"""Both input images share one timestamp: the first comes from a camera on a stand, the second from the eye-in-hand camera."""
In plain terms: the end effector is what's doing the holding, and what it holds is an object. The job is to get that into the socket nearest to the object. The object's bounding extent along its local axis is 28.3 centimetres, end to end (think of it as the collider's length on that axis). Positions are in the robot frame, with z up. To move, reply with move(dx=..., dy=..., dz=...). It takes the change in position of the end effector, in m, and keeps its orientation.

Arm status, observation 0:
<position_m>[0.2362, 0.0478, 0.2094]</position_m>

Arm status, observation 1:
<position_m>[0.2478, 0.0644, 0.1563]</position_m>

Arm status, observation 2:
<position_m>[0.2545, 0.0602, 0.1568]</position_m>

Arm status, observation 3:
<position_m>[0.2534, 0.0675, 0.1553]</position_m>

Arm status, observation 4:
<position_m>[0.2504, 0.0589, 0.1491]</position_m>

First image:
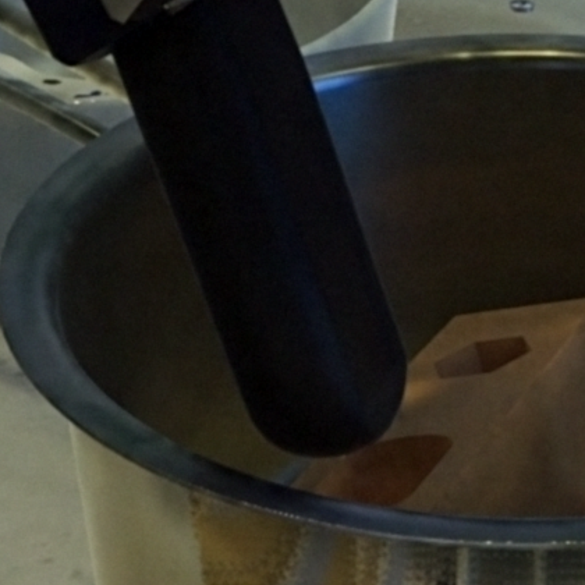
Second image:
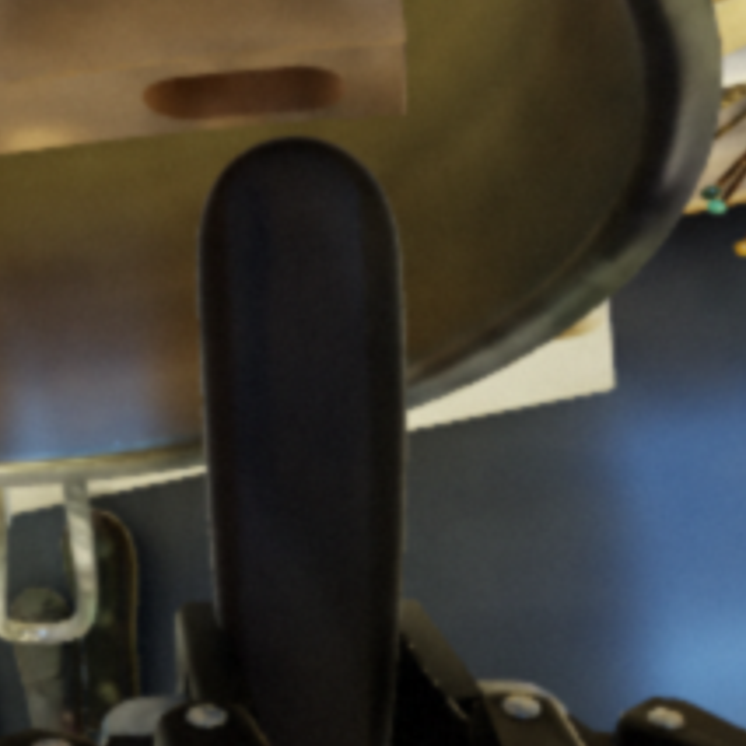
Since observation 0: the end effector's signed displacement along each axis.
[0.0142, 0.0111, -0.0603]
